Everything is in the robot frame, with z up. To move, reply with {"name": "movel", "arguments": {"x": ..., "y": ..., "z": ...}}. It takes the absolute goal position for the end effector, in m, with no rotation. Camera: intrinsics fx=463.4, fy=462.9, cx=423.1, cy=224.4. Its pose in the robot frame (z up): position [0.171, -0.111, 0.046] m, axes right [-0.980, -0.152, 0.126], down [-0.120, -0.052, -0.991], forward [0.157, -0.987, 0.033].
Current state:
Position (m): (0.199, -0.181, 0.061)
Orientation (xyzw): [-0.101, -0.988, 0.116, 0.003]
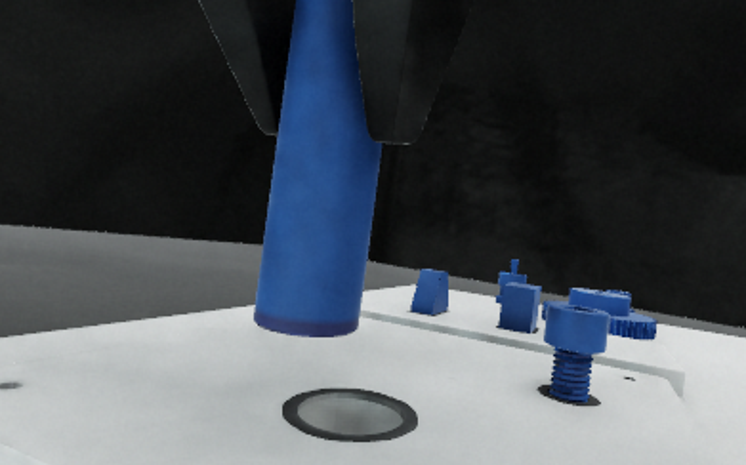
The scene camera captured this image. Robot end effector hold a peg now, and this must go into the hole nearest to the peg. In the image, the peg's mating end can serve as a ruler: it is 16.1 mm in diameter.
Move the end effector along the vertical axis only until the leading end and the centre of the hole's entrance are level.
{"name": "movel", "arguments": {"x": 0.199, "y": -0.181, "z": 0.048}}
